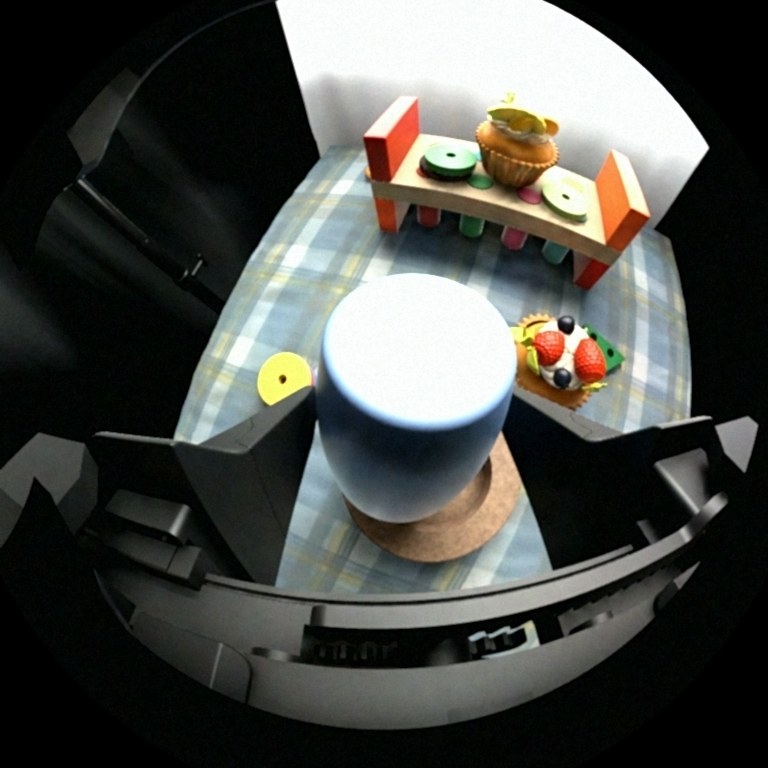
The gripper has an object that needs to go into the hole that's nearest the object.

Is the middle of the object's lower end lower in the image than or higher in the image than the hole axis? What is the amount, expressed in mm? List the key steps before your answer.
Leading end at (399, 456), hole at (433, 474)
Gap along the axis ≈ 19.6 mm
Pushed straight in, it lands at (401, 455)
Its miss has a component of 18.6 px up in the image
Scale that way ≈ 1.56 px/mm
Offset = 18.6 / 1.56 = 11.9 mm
Final answer: Higher, 11.9 mm
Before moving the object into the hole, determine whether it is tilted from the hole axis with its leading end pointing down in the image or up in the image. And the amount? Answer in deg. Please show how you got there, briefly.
Leading end at (399, 456)
50 mm back along its center line: (406, 421)
If it were straight, that would be at (393, 456)
The difference has a component of 35.4 px up in the image
At about 2.43 px/mm, that's 35.4 / 2.43 = 14.6 mm
Its tail end leans asin(14.6 / 50) = 17° that way, so its leading end points down in the image
Final answer: Down, 17°
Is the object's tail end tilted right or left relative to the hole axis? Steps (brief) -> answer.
Leading end at (399, 456)
50 mm back along its center line: (406, 421)
If it were straight, that would be at (393, 456)
The difference has a component of 13.3 px right
At about 2.44 px/mm, that's 13.3 / 2.44 = 5.5 mm
Its tail end leans asin(5.5 / 50) = 6° that way, so its leading end points left
Final answer: Right
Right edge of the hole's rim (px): (492, 471)
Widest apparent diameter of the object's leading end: 132 px
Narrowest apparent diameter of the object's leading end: 124 px
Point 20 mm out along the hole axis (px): (435, 476)
